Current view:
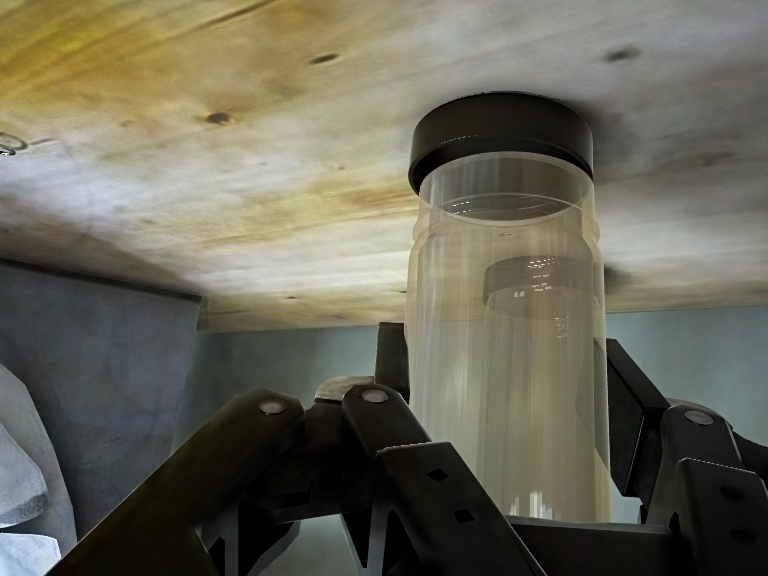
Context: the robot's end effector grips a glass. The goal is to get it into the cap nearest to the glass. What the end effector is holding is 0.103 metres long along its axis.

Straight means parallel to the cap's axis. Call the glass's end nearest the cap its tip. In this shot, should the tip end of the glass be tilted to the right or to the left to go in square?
It should be tilted to the right.

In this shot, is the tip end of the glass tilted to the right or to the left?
It's tilted to the left.

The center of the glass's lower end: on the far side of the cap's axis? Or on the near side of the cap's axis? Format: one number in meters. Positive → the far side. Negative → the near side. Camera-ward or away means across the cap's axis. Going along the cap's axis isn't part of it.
-0.005

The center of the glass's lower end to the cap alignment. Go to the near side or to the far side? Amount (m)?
0.005 m to the far side

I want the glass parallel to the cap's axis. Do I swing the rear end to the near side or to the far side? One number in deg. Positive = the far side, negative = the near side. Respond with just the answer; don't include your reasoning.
0.1

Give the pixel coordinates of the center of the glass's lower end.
(504, 195)

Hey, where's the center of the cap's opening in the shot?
(497, 183)

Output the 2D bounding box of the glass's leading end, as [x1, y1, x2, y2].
[419, 150, 593, 229]

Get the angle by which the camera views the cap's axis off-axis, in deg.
62.3

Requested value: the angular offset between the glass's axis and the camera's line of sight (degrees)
63.2

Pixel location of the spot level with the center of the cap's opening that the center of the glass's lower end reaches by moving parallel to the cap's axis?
(505, 174)

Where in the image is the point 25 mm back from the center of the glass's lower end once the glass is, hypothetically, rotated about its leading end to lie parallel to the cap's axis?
(500, 285)
